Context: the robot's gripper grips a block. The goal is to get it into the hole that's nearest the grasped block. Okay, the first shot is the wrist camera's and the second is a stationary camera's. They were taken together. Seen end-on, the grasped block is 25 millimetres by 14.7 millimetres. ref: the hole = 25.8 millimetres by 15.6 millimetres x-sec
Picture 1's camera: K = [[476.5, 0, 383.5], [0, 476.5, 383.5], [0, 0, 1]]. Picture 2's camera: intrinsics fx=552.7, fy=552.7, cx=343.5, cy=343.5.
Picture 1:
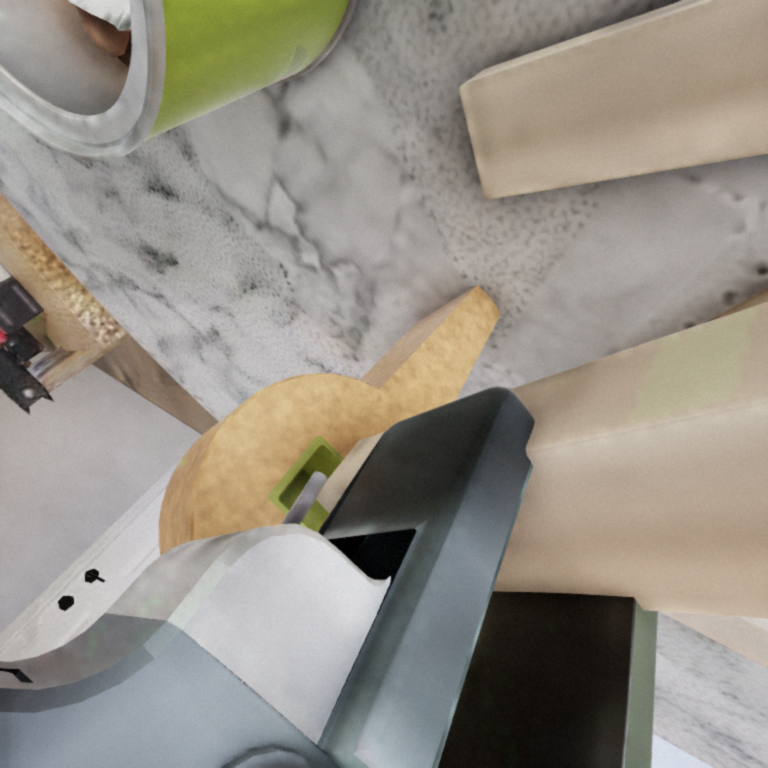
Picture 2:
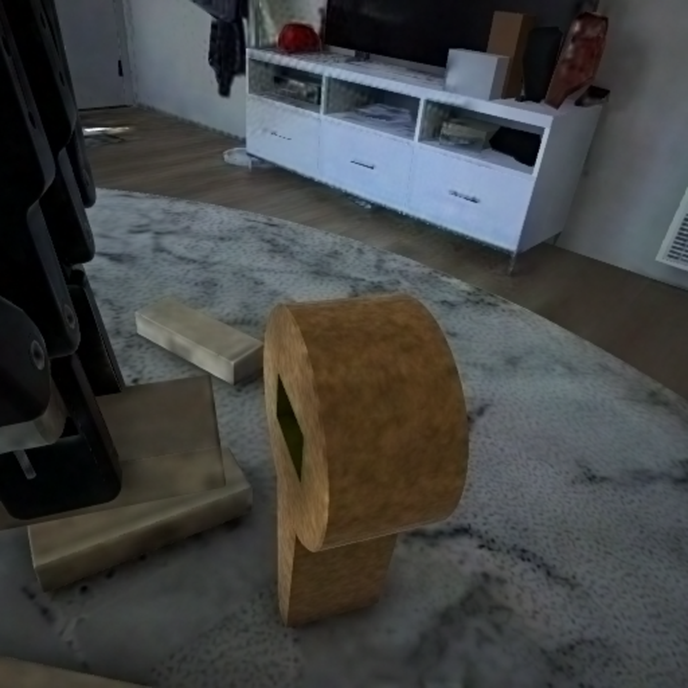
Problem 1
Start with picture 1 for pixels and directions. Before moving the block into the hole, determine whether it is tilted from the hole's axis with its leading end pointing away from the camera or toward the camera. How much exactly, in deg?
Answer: 5° toward
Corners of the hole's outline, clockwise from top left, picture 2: (277, 371), (303, 437), (300, 484), (276, 415)
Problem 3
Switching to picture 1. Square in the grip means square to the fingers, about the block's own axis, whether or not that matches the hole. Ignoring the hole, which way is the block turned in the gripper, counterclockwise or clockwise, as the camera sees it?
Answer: It's turned clockwise in the gripper.
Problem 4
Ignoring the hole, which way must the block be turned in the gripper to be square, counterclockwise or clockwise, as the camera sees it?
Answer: It must be turned counterclockwise in the gripper.
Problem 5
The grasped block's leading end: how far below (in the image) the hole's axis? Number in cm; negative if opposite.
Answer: 0.19
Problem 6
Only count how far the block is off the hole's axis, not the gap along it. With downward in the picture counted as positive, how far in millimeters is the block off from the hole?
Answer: +1.9 mm
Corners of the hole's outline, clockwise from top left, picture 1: (321, 443), (399, 520), (364, 579), (276, 498)
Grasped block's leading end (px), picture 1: (379, 515)
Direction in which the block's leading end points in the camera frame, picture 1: [-0.61, 0.28, 0.74]
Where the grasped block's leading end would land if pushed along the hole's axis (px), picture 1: (335, 520)
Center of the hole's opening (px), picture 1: (342, 510)
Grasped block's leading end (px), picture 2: (218, 428)
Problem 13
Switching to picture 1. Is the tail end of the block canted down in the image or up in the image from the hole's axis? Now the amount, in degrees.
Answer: 1° up
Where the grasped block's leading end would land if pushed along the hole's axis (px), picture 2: (289, 417)
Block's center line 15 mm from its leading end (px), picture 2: (153, 439)
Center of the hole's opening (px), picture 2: (288, 425)
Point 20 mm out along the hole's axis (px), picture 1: (394, 502)
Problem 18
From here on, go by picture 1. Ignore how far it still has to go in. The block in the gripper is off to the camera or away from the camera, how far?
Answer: To the camera, 2.0 mm.
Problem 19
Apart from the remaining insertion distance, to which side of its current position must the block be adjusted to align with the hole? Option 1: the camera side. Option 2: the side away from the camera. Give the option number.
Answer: 2
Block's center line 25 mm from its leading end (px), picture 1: (484, 502)
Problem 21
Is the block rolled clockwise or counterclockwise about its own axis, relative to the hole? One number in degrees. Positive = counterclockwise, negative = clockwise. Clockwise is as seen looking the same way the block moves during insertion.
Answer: -3
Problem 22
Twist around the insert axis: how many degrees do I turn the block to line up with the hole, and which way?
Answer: 3°, counterclockwise
